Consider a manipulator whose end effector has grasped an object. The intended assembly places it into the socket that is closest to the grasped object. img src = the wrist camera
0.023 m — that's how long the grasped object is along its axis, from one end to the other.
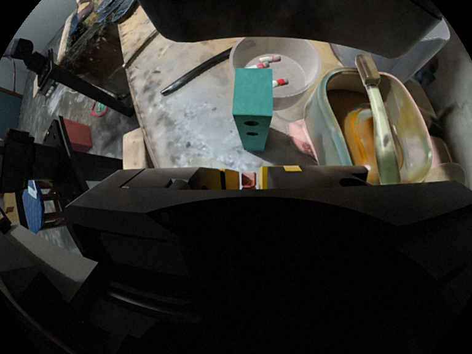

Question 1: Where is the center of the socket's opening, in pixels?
(251, 123)

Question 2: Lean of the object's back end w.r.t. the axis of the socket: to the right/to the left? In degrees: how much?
Right, 4.0°

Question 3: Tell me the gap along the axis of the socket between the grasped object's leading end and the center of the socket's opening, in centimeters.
2.85 cm

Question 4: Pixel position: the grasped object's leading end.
(248, 171)

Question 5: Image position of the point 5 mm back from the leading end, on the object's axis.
(248, 180)

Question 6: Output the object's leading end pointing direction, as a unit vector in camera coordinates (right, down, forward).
[-0.02, -1.00, -0.08]

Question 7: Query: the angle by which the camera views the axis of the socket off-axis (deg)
71.3°
